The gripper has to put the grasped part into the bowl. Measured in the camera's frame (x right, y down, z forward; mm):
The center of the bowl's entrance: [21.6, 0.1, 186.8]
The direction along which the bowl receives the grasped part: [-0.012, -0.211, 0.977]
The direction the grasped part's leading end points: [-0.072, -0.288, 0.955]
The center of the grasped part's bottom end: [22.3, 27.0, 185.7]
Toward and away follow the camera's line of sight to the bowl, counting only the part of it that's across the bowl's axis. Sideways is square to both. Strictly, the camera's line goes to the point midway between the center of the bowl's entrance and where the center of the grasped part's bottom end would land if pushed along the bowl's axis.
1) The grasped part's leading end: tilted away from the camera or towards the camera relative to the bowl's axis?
towards

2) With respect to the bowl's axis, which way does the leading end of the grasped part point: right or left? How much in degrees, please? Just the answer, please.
left, 1.3°

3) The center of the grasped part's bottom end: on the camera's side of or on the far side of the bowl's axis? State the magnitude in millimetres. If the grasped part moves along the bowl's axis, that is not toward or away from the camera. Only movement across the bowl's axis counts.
far side, 23.9 mm
